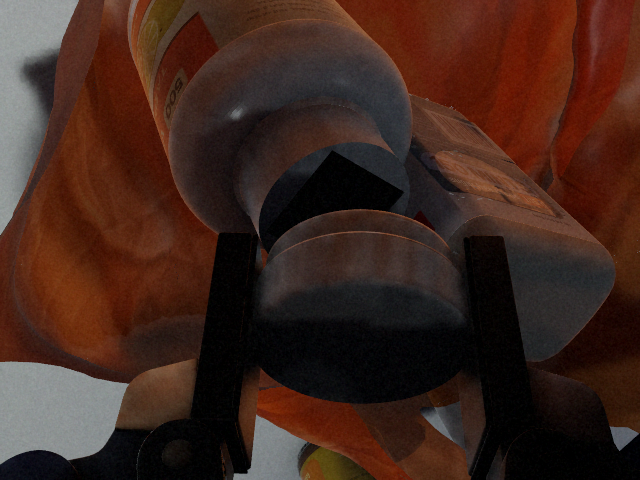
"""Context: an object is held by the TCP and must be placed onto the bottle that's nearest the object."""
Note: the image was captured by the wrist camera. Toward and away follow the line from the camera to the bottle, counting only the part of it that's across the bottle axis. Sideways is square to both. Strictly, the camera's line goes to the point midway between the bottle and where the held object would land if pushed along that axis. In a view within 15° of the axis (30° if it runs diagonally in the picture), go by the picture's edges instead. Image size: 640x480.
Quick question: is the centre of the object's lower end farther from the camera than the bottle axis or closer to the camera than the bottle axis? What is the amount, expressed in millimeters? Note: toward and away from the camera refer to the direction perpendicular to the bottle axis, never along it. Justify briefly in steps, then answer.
Leading end at [359, 275], bottle at [336, 212]
Gap along the axis ≈ 12.0 mm
Pushed straight on, it lands at [337, 236]
Its miss has a component of 21.7 px farther from the camera
Scale that way ≈ 3.54 px/mm
Offset = 21.7 / 3.54 = 6.1 mm
Final answer: 6.1 mm farther
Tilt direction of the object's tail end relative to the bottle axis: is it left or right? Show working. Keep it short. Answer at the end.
Leading end at [359, 275]
10 mm back along its center line: [359, 318]
If it were straight, that would be at [380, 311]
The difference has a component of 21.5 px left
At about 5.5 px/mm, that's 21.5 / 5.5 = 3.9 mm
Its tail end leans asin(3.9 / 10) = 23° that way, so its leading end points right
Final answer: left
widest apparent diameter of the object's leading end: 190 px
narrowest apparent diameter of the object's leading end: 119 px
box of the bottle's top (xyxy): [258, 141, 410, 272]
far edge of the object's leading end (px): [389, 326]
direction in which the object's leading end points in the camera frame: [0.04, -0.75, 0.66]
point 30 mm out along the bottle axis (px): [400, 318]
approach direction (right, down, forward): [-0.34, -0.62, 0.71]
